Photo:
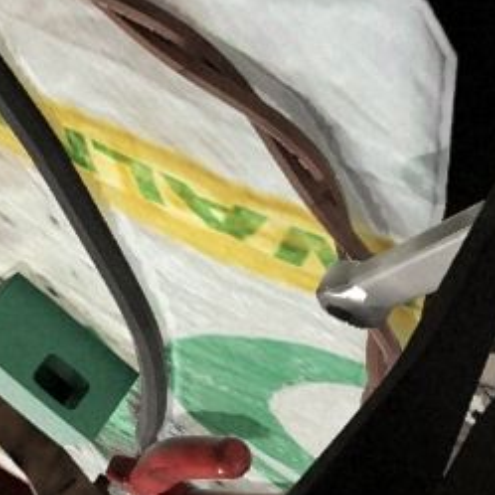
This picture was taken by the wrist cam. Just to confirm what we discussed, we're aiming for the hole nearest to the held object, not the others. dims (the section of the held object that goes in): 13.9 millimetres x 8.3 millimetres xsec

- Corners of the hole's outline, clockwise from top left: [51, 349], [93, 384], [72, 414], [29, 378]
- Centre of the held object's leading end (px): [338, 303]
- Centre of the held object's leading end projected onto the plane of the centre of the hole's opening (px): [60, 382]
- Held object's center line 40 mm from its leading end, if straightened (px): [460, 263]
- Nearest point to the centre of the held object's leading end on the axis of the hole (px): [340, 302]

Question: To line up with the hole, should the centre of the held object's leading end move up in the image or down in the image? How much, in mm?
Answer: 0 mm
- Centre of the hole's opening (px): [61, 382]

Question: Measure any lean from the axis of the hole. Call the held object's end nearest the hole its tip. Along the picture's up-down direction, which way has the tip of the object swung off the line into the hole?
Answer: Downward

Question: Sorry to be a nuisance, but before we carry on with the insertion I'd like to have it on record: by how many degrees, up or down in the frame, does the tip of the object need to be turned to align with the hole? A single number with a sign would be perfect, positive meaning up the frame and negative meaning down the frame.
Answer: +3°
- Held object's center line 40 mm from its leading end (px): [452, 251]

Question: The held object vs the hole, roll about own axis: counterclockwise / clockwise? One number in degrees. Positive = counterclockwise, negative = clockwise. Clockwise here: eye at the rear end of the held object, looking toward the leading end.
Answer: 6

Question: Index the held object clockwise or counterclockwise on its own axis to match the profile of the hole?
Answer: Clockwise

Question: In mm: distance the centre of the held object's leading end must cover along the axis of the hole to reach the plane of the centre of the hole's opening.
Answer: Unclear from this far: roughly 195 to 235 mm. A closer look would settle it.
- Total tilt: 3°
